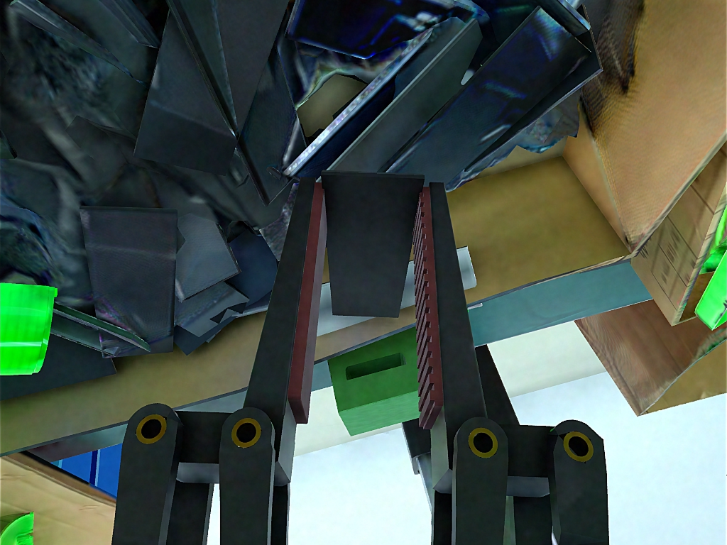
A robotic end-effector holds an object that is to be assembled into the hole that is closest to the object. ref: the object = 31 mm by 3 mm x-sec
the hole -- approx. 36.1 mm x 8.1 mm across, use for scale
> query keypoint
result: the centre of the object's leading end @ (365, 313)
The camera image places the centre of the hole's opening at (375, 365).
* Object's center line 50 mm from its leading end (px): (368, 254)
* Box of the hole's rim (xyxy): [345, 353, 406, 380]
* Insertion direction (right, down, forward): [0.11, 0.54, 0.84]
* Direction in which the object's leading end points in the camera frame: [-0.02, 0.53, 0.85]
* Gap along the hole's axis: 62 mm
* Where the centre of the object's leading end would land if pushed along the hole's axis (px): (376, 362)

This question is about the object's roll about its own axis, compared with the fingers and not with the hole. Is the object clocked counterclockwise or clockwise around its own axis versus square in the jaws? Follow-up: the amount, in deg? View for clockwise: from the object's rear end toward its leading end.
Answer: 0.0 degrees

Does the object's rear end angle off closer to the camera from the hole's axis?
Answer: Yes

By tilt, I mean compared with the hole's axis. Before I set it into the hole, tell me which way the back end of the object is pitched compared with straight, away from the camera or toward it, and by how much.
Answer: Toward the camera by 2.1°

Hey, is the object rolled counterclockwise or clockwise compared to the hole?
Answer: Clockwise

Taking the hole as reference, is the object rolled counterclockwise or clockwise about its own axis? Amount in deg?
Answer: Clockwise, 15.4 degrees

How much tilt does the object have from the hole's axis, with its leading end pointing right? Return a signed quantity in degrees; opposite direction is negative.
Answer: -6.9

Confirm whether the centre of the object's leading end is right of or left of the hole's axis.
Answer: Right

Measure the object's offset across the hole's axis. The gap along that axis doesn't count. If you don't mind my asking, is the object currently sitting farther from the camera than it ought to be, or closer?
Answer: farther

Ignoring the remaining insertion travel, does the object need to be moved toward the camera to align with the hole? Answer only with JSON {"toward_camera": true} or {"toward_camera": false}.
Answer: {"toward_camera": true}
